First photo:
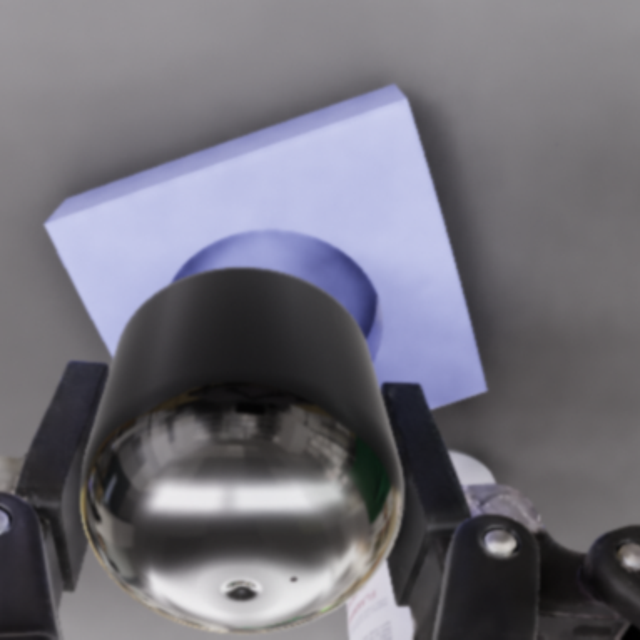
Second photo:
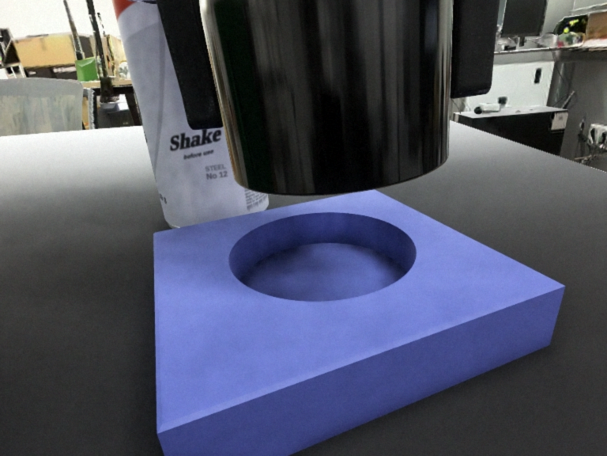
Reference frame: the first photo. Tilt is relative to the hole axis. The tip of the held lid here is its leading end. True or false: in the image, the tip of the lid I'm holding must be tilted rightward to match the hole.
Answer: True
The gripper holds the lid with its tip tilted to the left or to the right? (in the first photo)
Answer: The tip is tilted to the left.
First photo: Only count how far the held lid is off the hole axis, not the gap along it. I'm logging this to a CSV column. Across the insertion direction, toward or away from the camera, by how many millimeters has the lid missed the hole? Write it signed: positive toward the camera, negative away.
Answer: 4.3
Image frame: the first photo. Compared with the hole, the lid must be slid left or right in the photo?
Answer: Right
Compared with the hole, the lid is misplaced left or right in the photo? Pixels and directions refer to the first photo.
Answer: Left
